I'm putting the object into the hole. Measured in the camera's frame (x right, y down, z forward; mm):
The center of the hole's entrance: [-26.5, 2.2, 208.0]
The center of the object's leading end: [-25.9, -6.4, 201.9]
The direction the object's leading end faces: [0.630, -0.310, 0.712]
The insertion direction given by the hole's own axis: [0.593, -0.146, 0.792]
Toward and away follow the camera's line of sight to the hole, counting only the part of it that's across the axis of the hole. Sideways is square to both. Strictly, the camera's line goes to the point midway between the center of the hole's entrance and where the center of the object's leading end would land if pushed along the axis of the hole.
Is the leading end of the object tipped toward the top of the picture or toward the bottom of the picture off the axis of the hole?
up
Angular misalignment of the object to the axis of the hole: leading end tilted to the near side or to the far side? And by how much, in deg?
6° to the near side
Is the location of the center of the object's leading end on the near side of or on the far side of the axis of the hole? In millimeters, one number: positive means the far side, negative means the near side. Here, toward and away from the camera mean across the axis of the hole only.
-5.4
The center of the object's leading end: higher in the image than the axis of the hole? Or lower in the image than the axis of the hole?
higher
